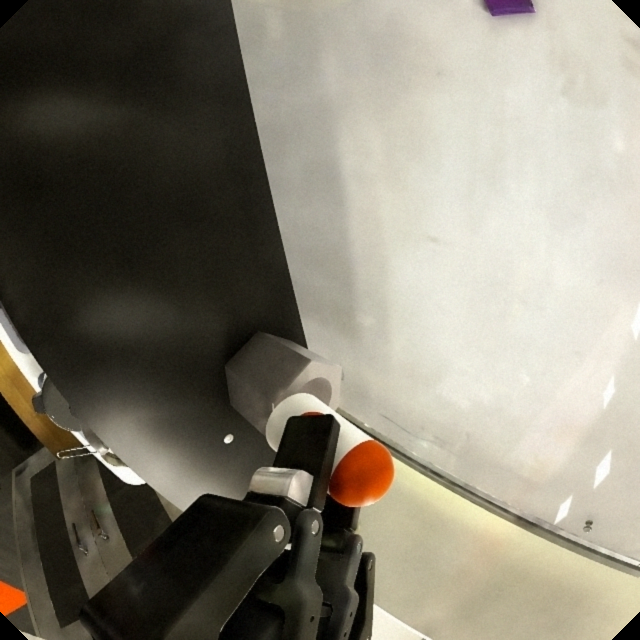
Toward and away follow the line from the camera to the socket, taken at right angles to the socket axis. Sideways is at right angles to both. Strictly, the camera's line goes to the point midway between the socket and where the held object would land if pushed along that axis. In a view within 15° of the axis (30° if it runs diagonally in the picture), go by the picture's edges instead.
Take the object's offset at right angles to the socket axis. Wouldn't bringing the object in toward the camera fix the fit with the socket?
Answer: No
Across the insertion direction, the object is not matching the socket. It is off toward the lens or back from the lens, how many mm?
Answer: Toward the lens, 14.2 mm.
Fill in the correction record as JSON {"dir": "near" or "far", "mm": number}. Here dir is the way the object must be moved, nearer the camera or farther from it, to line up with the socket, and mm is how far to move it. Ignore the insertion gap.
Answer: {"dir": "far", "mm": 14.2}
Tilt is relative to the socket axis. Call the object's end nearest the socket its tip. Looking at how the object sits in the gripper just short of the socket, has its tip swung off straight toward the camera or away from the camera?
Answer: Its tip has swung 11° away from the camera.
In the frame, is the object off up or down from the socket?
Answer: down
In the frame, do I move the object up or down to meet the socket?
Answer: up
